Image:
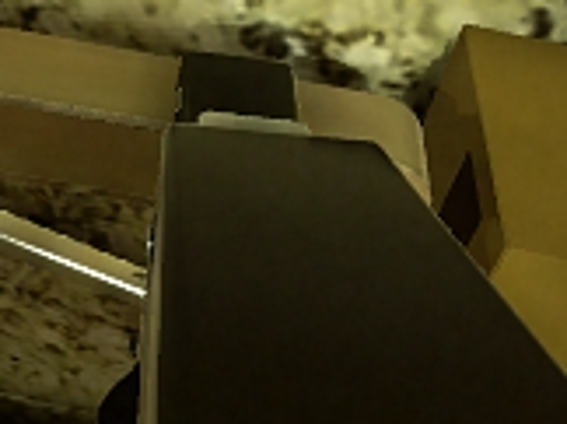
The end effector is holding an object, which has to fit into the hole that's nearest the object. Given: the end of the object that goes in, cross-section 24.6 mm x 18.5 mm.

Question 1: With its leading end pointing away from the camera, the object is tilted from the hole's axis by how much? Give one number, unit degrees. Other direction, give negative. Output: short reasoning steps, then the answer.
If it were straight, the object would be seen about 76° from end-on
It's seen about 73° from end-on
Its rear end leans 76 - 73 = 3° nearer to the camera, so its leading end points further from the camera
=> 3
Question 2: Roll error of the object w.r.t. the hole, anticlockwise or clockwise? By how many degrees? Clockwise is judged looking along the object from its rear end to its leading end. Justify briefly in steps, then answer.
Across its leading end, its midline runs from [419, 145] to [428, 214]
Matched to the hole, that would run from [418, 146] to [429, 212]
So it's rolled about 3° clockwise
=> 3° clockwise
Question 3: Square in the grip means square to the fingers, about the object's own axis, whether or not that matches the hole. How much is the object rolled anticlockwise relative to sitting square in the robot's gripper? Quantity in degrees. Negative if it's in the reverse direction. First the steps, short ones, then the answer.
Across its leading end, its midline runs from [419, 145] to [428, 214]
Square in the fingers, that would run from [418, 145] to [428, 213]
So it's rolled about 1° clockwise
=> -1
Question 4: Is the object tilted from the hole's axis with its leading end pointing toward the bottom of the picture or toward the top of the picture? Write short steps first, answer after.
Leading end at [423, 178]
50 mm back along its center line: [180, 135]
If it were straight, that would be at [183, 126]
The difference has a component of 9.2 px toward the bottom of the picture
At about 5.0 px/mm, that's 9.2 / 5.0 = 1.8 mm
Its rear end leans asin(1.8 / 50) = 2° that way, so its leading end points toward the top of the picture
=> Up
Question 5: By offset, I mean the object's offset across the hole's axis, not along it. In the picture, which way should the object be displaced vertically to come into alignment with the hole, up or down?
Down
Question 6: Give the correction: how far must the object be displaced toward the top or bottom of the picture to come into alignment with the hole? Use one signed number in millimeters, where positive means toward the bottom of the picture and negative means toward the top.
+7.7 mm
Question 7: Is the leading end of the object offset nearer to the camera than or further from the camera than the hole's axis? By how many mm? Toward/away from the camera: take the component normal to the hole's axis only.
Can't tell exactly from this view: probably between 11.0 mm nearer and 1.0 mm nearer. I'd look again from closer, or from another side.
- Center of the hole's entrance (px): [454, 223]
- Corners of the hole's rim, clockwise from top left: [469, 147], [481, 218], [438, 301], [431, 227]
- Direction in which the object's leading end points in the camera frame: [0.98, 0.18, 0.04]
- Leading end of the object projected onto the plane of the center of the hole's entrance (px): [465, 187]
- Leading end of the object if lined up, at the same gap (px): [412, 214]
